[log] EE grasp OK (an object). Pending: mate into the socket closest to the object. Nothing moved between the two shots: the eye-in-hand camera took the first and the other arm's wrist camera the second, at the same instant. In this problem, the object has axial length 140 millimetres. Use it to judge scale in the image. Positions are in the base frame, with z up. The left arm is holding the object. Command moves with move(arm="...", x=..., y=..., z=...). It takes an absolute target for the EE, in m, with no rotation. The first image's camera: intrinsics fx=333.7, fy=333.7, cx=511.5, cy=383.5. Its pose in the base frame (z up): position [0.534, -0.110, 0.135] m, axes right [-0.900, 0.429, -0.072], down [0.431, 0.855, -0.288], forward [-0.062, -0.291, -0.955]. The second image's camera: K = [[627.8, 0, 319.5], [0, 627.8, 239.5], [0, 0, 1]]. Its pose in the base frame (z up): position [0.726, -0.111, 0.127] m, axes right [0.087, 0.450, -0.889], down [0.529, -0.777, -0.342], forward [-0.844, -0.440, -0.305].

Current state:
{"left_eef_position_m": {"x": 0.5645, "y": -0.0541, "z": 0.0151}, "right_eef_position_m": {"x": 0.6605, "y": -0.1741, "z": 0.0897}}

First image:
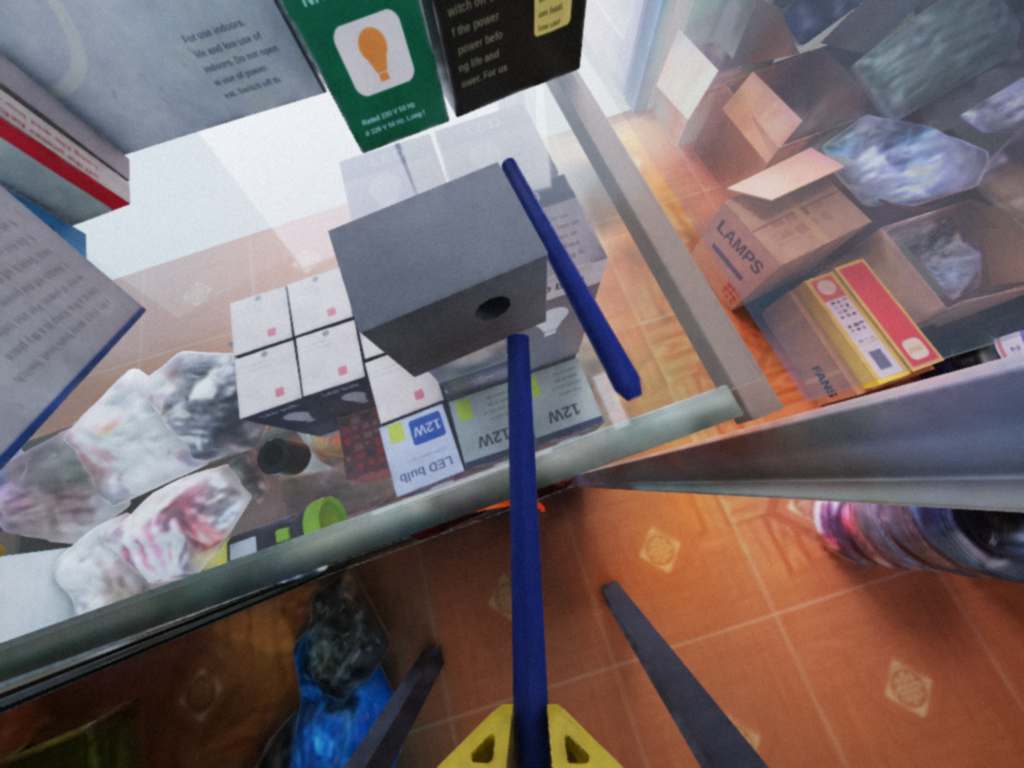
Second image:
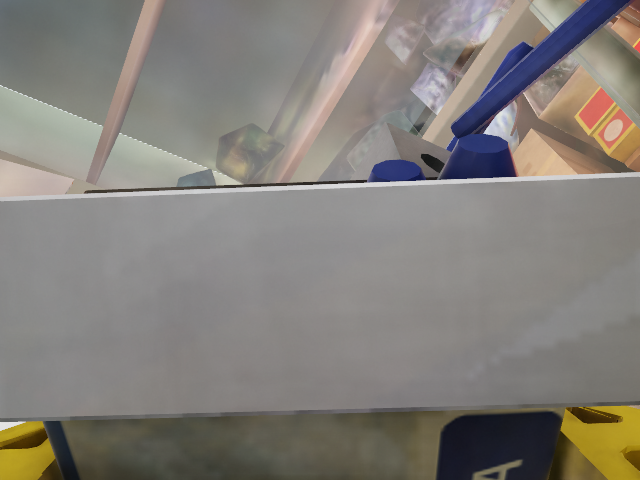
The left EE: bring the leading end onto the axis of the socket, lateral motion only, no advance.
move(arm="left", x=0.5685, y=-0.0543, z=0.0171)
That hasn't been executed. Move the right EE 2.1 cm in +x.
move(arm="right", x=0.6815, y=-0.1741, z=0.0897)
